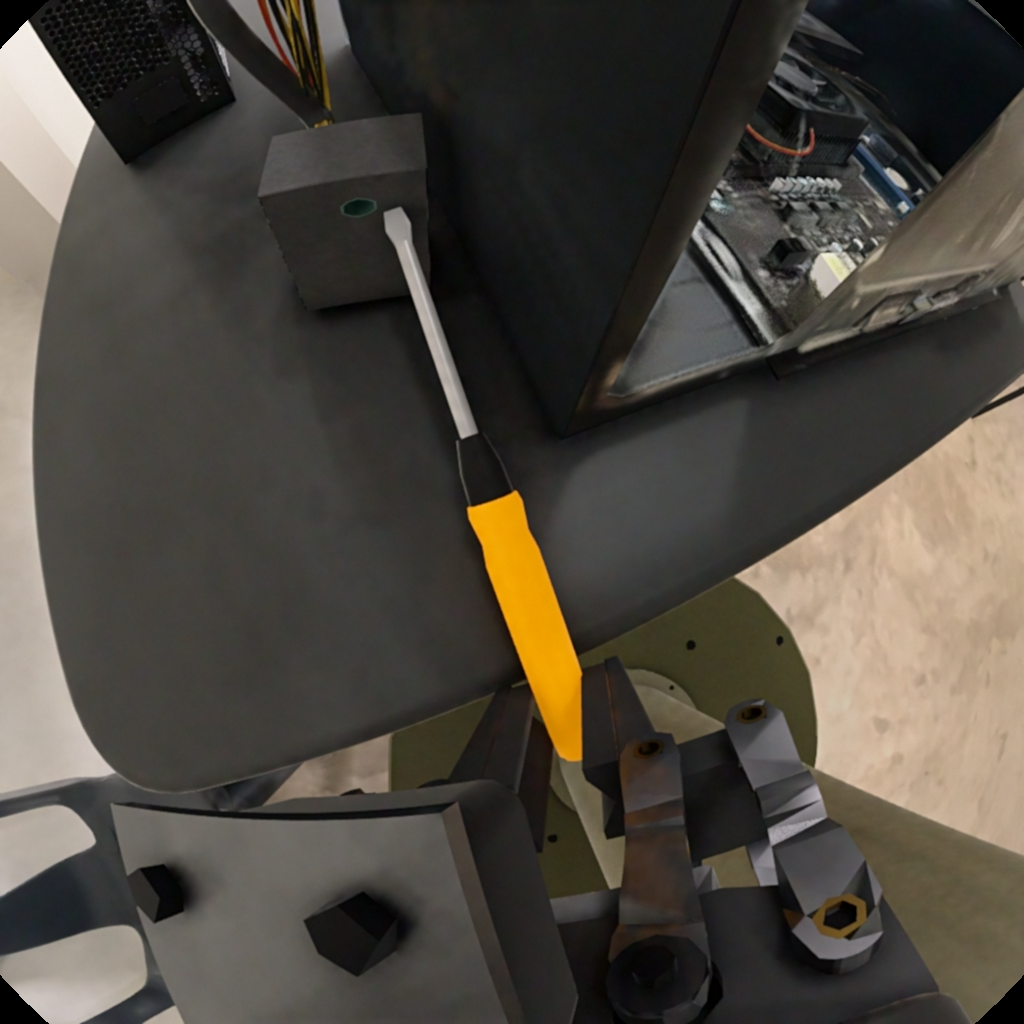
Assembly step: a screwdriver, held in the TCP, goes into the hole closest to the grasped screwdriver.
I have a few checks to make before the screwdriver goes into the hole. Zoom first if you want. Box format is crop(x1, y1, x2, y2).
crop(300, 160, 460, 320)
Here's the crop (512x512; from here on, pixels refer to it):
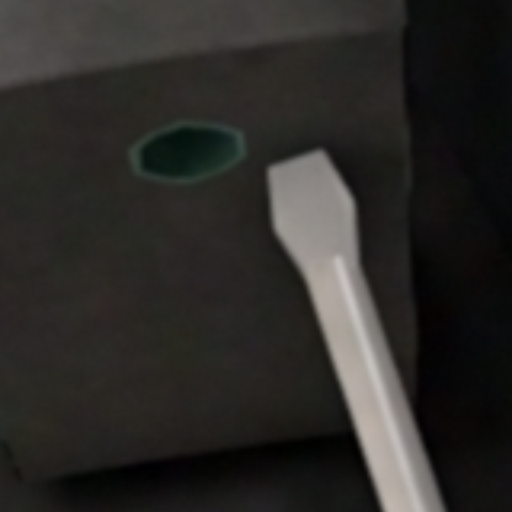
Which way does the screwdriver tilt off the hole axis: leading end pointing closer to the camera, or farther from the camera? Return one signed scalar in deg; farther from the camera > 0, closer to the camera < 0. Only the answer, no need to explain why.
-14
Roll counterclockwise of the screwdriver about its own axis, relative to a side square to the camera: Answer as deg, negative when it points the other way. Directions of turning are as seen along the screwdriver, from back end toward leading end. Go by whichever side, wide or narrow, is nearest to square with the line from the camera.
0
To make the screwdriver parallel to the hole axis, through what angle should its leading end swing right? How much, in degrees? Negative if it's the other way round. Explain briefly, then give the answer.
Leading end at [295, 161]
30 mm back along its center line: [386, 428]
If it were straight, that would be at [308, 398]
The difference has a component of 81.8 px right
At about 11.77 px/mm, that's 81.8 / 11.77 = 6.9 mm
Its back end leans asin(6.9 / 30) = 13° that way, so its leading end points left
So: +13
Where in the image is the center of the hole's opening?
[187, 152]
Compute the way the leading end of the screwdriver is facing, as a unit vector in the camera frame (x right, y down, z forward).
[-0.33, -0.94, -0.12]
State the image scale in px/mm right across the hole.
10.7
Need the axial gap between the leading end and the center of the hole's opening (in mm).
2.3 mm
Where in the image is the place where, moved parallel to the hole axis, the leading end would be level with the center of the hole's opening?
[295, 145]
